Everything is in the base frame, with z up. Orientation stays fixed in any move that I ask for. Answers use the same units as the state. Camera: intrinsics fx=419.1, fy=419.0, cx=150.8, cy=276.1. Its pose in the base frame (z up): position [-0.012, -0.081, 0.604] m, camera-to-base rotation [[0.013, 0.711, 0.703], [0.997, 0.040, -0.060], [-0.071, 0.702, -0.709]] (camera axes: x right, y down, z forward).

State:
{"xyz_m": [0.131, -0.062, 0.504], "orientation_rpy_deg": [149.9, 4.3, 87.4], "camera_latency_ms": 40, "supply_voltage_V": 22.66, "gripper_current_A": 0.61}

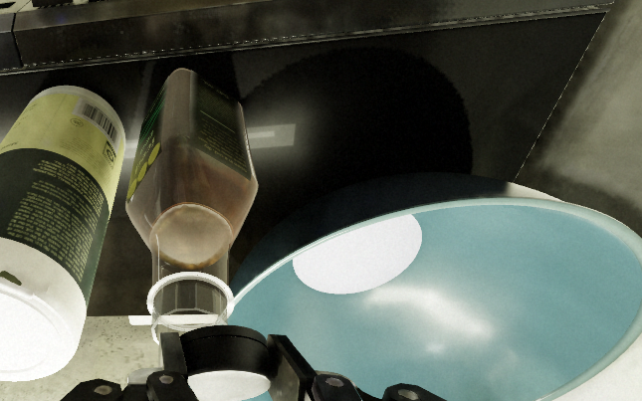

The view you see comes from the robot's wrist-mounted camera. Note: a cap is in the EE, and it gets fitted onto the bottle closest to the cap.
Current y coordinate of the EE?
-0.062 m

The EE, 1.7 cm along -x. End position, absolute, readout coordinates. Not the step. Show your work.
Now at [0.131, -0.062, 0.504]
Move by [-0.017, 0.000, 0.000]
x: 0.131 - 0.017 = 0.114
y: -0.062 + 0.000 = -0.062
z: 0.504 + 0.000 = 0.504
=> [0.114, -0.062, 0.504]

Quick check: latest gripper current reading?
0.61 A

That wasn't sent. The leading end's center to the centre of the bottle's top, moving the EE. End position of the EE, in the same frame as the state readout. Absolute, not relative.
[0.131, -0.074, 0.498]
